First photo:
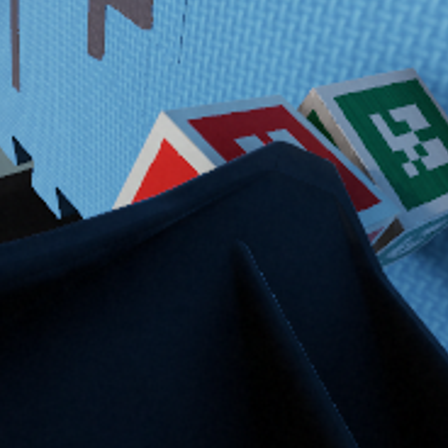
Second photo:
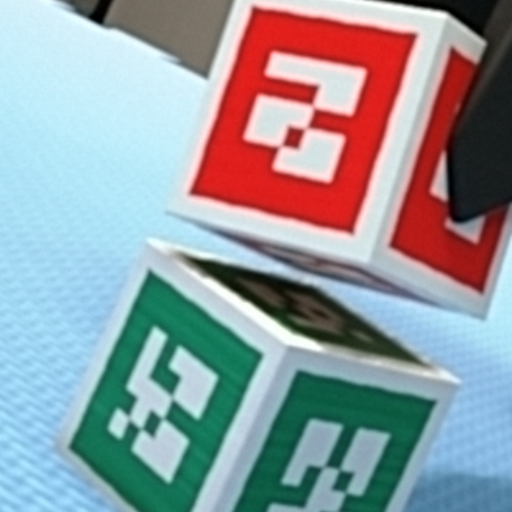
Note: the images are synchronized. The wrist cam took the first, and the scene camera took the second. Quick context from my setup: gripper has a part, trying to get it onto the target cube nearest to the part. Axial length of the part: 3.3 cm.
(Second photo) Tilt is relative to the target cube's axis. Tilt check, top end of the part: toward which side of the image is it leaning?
Left
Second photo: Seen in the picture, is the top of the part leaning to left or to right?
left
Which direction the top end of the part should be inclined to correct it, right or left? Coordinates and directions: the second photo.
It should be inclined to the right.
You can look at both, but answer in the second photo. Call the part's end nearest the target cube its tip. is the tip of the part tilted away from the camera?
no
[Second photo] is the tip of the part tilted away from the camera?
no
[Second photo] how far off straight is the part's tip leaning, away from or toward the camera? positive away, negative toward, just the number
-14°
